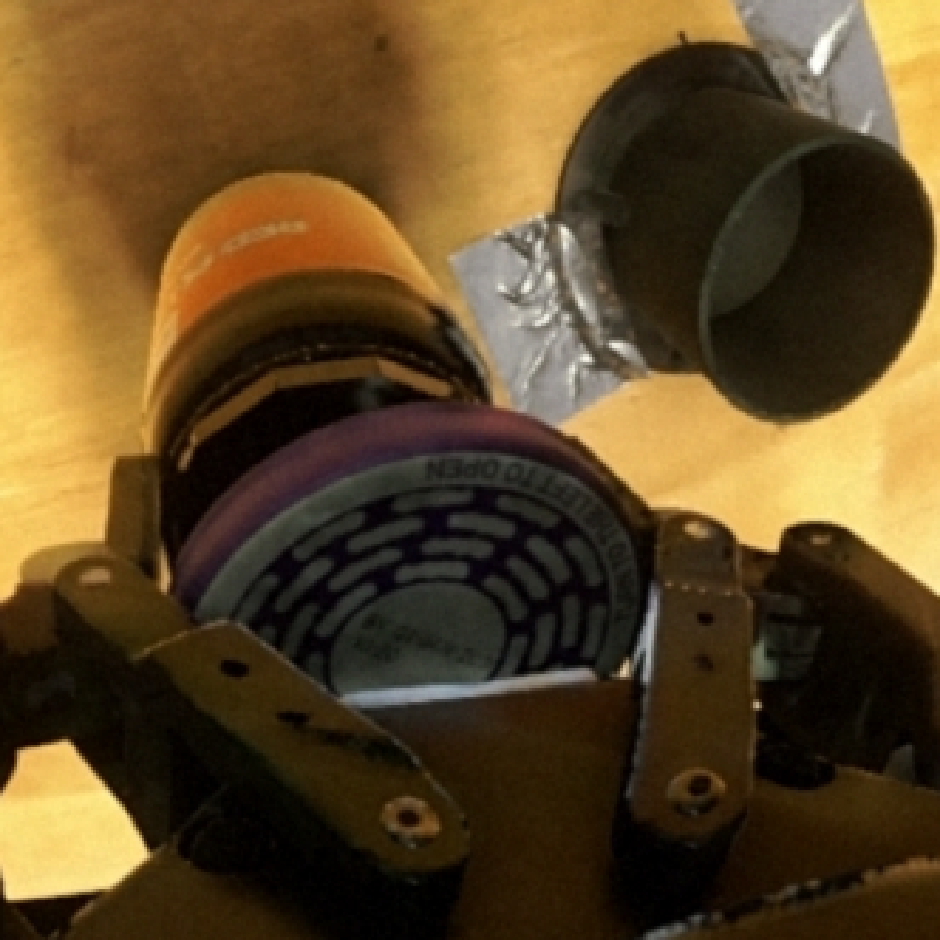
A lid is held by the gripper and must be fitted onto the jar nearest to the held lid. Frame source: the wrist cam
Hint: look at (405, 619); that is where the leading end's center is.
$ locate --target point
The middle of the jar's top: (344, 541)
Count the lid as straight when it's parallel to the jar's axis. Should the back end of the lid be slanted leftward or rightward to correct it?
It should be slanted leftward.
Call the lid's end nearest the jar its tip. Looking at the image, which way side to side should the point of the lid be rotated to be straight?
Right
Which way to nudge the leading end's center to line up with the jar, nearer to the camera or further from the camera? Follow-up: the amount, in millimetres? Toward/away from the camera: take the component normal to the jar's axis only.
3.6 mm further
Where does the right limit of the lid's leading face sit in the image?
(628, 545)
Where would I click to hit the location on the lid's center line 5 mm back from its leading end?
(414, 642)
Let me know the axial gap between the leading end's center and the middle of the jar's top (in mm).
26.9
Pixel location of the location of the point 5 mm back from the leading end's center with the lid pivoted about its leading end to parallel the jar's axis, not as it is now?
(412, 642)
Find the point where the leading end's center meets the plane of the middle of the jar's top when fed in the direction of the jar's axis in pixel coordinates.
(377, 514)
